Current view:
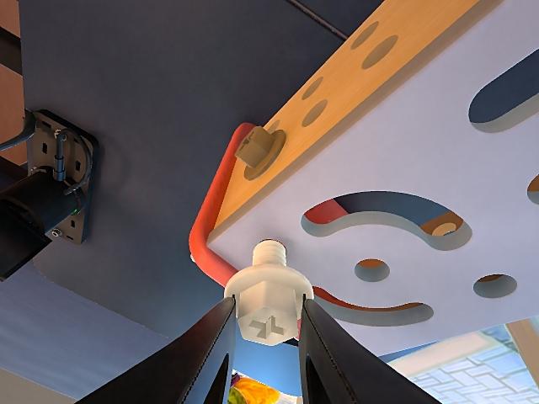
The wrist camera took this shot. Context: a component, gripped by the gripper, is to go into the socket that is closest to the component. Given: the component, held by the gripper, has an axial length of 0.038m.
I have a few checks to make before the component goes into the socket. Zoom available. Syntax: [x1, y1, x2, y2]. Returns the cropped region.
[170, 190, 350, 370]
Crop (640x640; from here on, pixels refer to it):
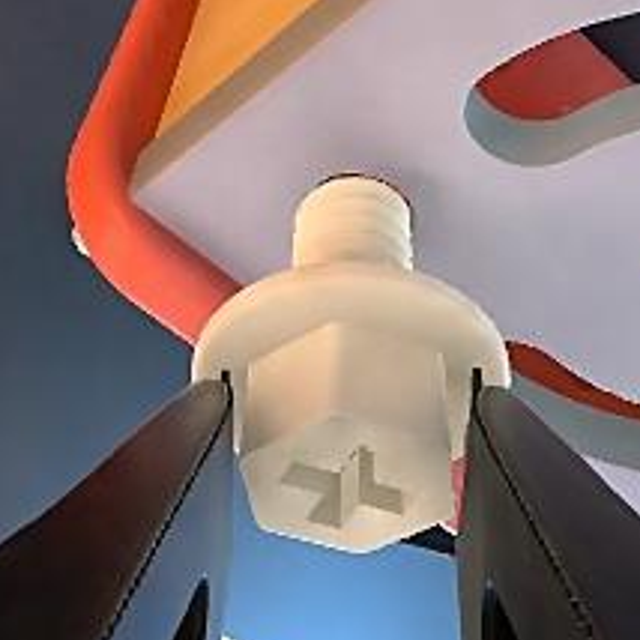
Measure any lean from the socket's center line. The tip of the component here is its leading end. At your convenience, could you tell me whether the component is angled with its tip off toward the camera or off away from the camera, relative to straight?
Away
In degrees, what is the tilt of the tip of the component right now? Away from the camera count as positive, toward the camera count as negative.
+4.8°
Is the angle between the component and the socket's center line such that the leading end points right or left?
Left
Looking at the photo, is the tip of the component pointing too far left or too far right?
It's pointing too far left.
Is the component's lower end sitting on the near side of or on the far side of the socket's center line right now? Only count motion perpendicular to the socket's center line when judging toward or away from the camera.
Near side
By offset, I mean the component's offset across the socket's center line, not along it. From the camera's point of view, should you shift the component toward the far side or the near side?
The far side
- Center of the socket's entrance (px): [360, 217]
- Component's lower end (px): [356, 208]
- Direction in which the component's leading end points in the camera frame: [0.01, -0.54, 0.84]
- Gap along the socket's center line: 5.5 mm
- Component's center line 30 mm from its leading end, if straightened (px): [298, 415]
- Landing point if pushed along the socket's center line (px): [364, 179]
